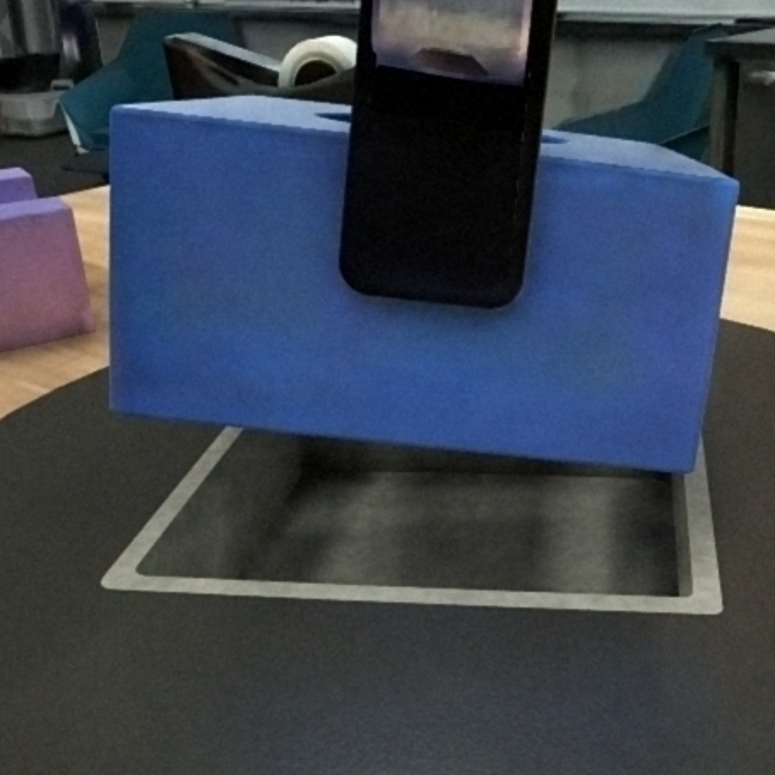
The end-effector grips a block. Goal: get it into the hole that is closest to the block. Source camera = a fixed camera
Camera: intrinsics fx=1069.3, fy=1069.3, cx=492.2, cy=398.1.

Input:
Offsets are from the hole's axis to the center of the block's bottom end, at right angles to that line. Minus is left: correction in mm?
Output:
3 mm
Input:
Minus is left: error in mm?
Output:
-3 mm
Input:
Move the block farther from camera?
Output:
No
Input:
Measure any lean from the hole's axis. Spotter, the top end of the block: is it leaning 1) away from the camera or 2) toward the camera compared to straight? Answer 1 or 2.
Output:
1
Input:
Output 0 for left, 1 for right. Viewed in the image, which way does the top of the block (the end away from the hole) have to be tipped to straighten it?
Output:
0
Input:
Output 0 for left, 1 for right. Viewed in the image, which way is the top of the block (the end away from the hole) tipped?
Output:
1
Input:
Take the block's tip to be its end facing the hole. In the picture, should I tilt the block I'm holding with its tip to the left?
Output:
No
